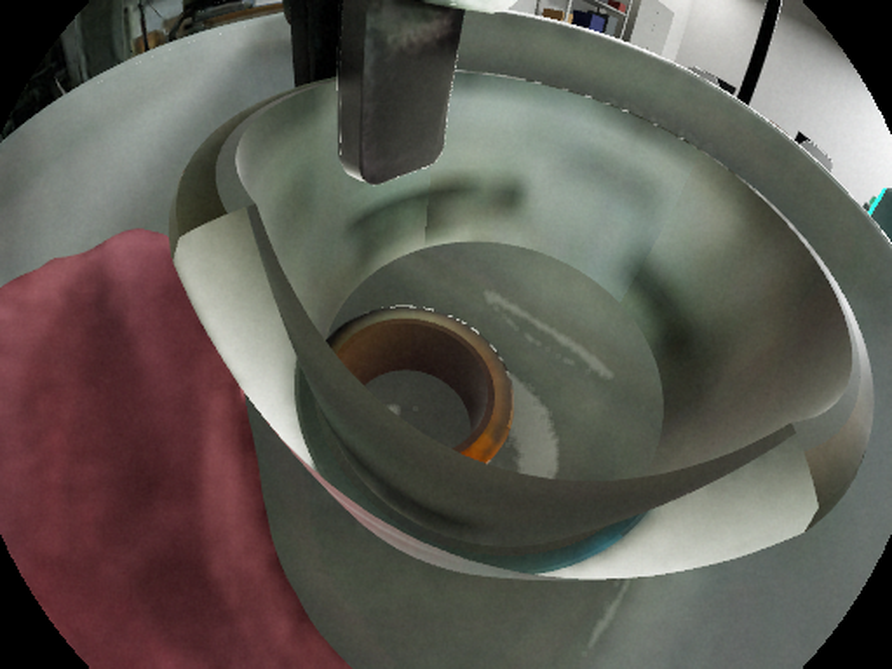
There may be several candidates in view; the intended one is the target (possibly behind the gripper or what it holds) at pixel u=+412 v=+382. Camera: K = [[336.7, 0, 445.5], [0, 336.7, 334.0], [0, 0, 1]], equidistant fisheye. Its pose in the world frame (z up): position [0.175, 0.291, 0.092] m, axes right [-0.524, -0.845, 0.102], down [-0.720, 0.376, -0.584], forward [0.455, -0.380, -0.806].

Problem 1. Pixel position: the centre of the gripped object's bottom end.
[510, 350]
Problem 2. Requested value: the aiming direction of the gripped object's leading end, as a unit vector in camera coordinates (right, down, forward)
[-0.10, 0.63, 0.77]
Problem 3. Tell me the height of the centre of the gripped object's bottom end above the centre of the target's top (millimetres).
10.2
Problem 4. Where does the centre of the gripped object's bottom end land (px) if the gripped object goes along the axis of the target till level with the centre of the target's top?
[499, 374]
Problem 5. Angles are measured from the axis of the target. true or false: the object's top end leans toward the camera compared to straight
false
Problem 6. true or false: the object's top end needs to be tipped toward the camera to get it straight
true
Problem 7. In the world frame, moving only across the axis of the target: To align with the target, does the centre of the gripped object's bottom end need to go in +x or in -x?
+x
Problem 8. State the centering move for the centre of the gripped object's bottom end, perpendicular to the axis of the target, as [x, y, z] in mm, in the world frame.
[8.0, 18.4, 0.0]
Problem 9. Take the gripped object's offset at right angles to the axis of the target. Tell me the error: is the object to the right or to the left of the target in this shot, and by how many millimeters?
To the right, 18.5 millimeters
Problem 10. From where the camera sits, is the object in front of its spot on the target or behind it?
behind
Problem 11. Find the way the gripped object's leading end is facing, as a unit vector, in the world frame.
[-0.05, 0.03, -1.00]
